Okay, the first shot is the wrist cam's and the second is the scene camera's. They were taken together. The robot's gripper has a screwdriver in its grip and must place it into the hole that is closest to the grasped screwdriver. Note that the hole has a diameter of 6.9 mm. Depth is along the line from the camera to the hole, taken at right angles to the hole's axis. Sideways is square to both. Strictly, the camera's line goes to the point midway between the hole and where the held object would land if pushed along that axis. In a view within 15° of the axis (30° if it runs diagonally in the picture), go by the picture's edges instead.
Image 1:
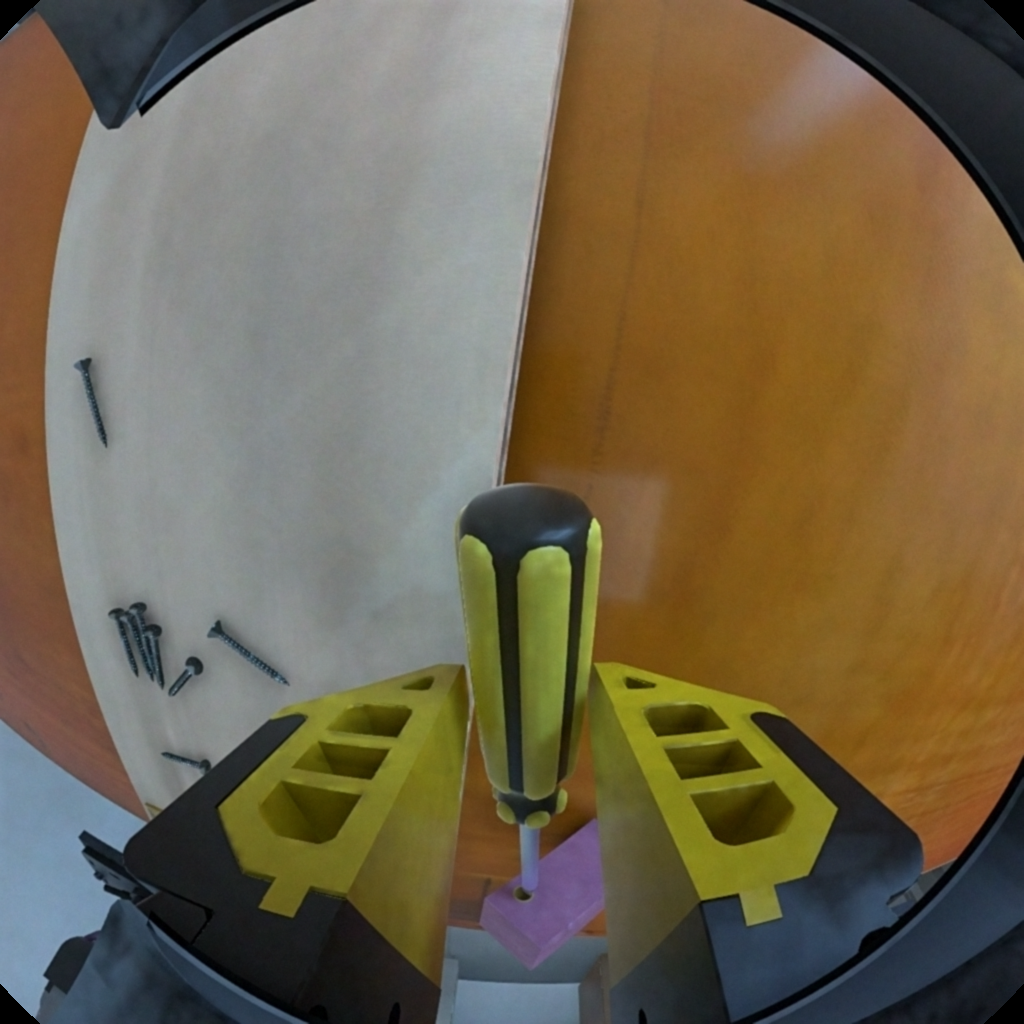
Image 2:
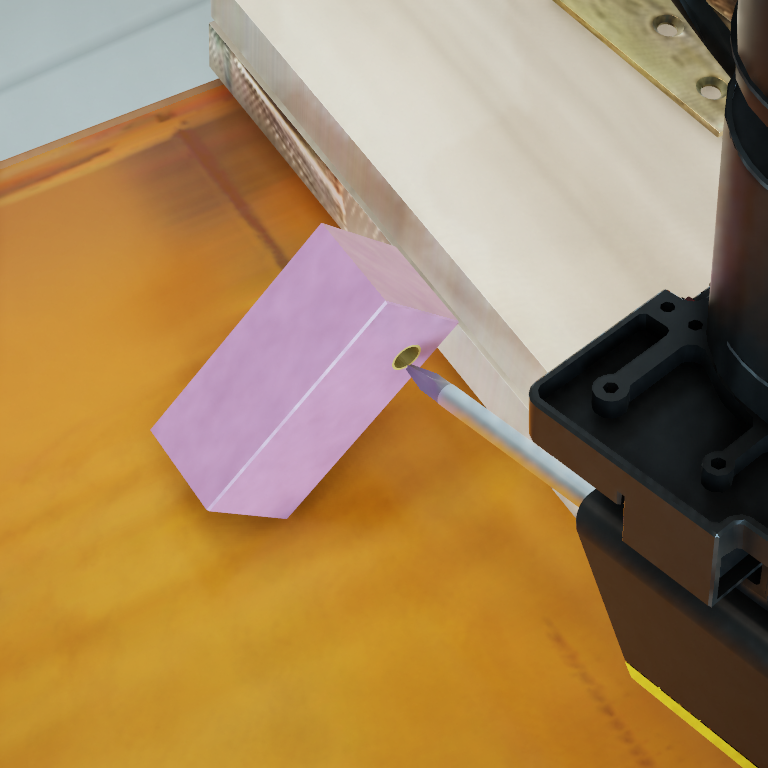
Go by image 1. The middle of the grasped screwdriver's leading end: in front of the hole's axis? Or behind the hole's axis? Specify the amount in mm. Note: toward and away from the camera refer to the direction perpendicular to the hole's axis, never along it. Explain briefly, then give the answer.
Image 1: leading end at (529, 893), hole at (523, 893)
Image 2: leading end at (408, 366), hole at (406, 357)
Let g be the gap along the axis, d the offset away from image 1's camera, and s the offset to the right in image 1
s ≈ 2.4 mm
In image 1 it looks 0.6 mm out along the axis: 0.5 g + 0.87 d - 0.01 s = 0.6
In image 2 it looks 2.0 mm out along the axis: 0.88 g + 0.37 d - 0.3 s = 2.0
Solving: g = 3.7 mm, d = -1.4 mm
Final answer: 1.4 mm in front
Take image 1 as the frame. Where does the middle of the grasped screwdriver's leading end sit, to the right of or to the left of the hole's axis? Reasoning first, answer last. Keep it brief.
Leading end at (529, 893), hole at (523, 893)
Gap along the axis ≈ 3.6 mm
Pushed straight in, it lands at (528, 897)
Its miss has a component of 6.2 px to the right
Scale that way ≈ 2.54 px/mm
Offset = 6.2 / 2.54 = 2.4 mm
Final answer: Right
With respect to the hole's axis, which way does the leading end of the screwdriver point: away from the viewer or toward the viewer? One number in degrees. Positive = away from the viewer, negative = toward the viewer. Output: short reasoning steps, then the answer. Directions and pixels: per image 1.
If it were straight, the screwdriver would be seen about 30° from end-on
It's seen about 18° from end-on
Its rear end leans 30 - 18 = 12° toward the viewer, so its leading end points away from the viewer
Final answer: +12
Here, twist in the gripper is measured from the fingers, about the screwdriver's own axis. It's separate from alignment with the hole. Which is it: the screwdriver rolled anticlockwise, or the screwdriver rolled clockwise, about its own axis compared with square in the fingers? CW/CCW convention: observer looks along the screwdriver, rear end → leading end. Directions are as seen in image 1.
Clockwise
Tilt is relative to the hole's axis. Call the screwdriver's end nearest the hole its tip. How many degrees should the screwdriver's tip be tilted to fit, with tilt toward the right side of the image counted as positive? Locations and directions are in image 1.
-5°
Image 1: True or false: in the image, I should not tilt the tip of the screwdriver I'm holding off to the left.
False
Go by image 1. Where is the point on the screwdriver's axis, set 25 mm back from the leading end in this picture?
(529, 873)
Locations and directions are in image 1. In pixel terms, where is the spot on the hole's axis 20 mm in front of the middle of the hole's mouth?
(530, 869)
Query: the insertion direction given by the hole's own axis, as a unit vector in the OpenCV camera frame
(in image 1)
[-0.12, 0.96, 0.27]
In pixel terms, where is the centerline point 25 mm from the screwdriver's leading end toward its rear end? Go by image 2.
(482, 421)
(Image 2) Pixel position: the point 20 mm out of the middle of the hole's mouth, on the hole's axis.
(454, 416)
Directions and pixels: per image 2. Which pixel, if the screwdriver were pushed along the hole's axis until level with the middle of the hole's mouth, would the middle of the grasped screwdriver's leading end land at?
(399, 356)
